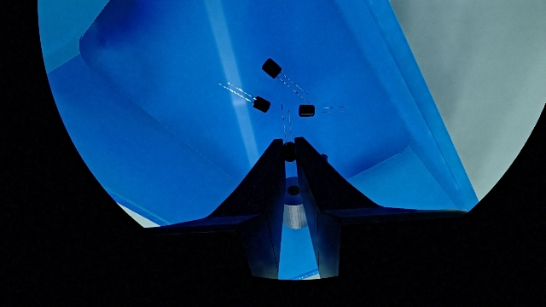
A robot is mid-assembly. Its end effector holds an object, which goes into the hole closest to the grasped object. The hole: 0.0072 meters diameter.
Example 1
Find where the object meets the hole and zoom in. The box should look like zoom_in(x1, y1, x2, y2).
zoom_in(230, 70, 360, 200)
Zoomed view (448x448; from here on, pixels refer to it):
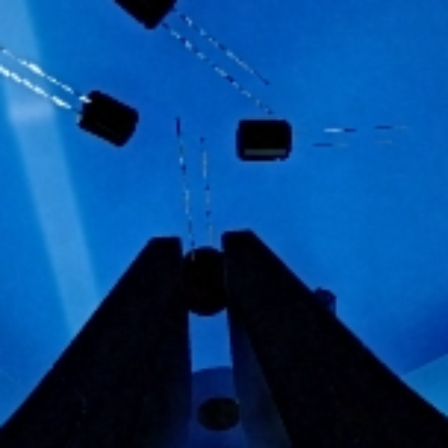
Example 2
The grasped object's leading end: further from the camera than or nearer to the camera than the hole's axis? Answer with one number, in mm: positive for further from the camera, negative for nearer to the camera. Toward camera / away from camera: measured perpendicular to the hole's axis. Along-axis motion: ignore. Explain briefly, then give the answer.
Leading end at [207, 304], hole at [219, 413]
Gap along the axis ≈ 25.3 mm
Pushed straight in, it lands at [221, 424]
Its miss has a component of 10.4 px nearer to the camera
Scale that way ≈ 4.75 px/mm
Offset = 10.4 / 4.75 = 2.2 mm
Final answer: -2.2
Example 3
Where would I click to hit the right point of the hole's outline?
[242, 411]
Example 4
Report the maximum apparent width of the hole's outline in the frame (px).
46
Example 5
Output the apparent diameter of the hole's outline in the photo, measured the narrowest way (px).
34
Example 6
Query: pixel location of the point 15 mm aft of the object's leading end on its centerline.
[198, 214]
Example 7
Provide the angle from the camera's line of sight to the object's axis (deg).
52
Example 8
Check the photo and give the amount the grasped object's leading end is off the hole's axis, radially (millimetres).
2.2
